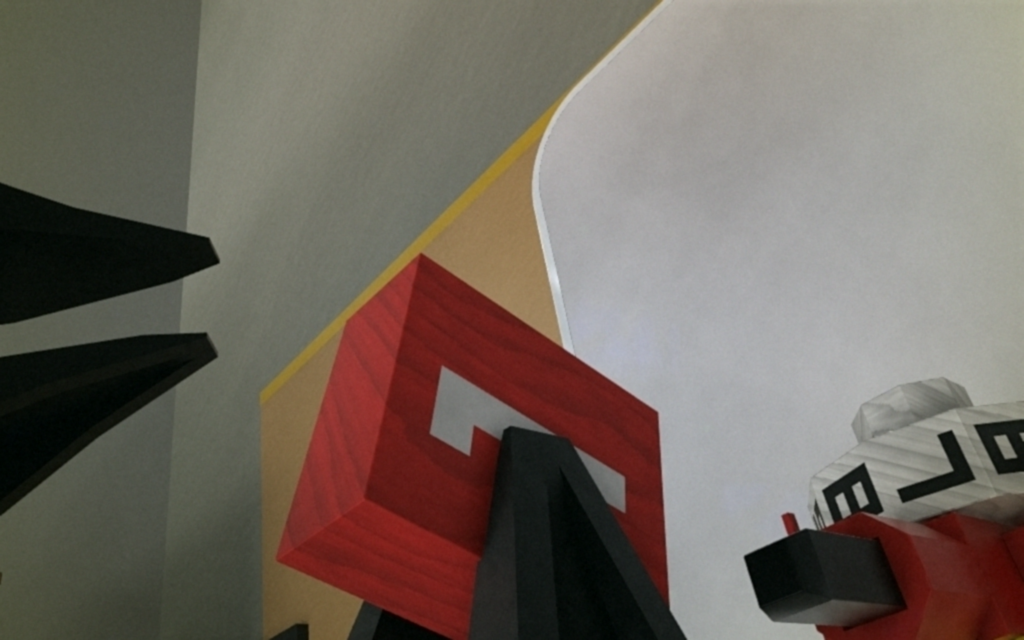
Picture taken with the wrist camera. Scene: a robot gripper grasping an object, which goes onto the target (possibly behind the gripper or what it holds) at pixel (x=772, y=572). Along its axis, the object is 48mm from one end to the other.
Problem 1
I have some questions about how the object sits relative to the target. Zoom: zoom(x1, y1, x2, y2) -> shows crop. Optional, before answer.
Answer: zoom(410, 140, 910, 640)
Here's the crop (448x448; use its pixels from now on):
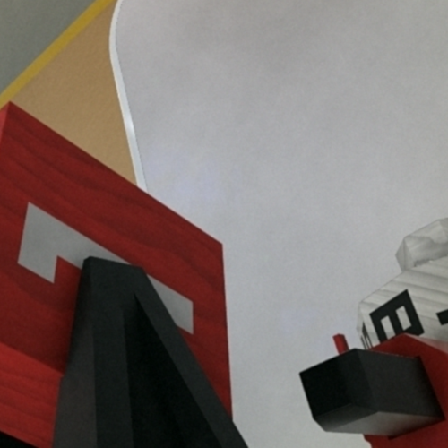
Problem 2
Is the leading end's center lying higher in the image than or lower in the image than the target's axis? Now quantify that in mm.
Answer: 2 mm higher
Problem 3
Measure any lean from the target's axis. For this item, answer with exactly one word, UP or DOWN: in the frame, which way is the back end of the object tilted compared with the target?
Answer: UP
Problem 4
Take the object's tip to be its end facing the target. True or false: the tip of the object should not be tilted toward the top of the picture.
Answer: False
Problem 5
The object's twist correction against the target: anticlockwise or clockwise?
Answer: The twist correction is clockwise.
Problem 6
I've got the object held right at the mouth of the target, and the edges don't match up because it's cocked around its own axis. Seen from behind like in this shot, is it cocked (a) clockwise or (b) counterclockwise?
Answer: b
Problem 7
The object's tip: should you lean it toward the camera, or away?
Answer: away
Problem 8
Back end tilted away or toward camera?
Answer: away
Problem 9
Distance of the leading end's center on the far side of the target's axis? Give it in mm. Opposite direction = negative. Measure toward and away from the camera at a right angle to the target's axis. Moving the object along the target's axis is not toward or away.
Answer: 8
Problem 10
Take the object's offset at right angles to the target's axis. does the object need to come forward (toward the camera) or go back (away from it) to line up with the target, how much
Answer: forward, 8 mm
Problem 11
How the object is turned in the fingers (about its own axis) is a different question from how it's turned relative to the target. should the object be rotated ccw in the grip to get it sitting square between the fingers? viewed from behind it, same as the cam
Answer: no
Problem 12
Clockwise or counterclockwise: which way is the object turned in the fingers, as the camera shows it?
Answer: counterclockwise
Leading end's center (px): (186, 360)
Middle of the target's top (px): (324, 387)
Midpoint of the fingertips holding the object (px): (61, 285)
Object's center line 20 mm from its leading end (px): (97, 310)
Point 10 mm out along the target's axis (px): (291, 383)
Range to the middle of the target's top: 15.2 cm
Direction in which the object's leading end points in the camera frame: [0.75, 0.50, 0.42]
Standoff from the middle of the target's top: 28 mm
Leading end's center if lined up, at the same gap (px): (221, 375)
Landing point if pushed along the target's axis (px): (289, 373)
